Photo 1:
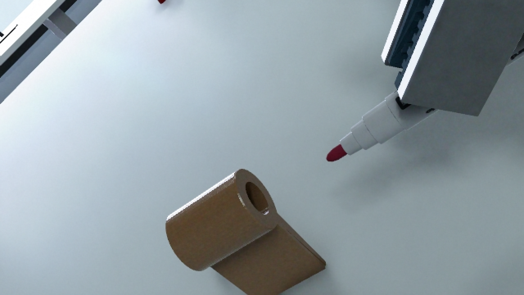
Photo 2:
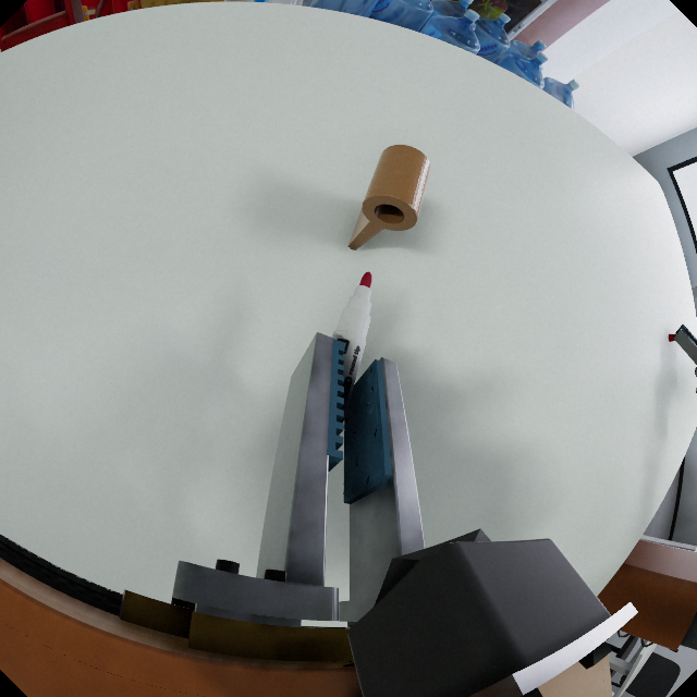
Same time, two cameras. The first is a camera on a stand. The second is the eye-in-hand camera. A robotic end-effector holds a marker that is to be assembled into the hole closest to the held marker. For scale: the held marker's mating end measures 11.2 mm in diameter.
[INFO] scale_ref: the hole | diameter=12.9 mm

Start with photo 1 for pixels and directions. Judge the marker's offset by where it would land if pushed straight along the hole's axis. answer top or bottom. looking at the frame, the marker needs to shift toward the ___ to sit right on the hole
top
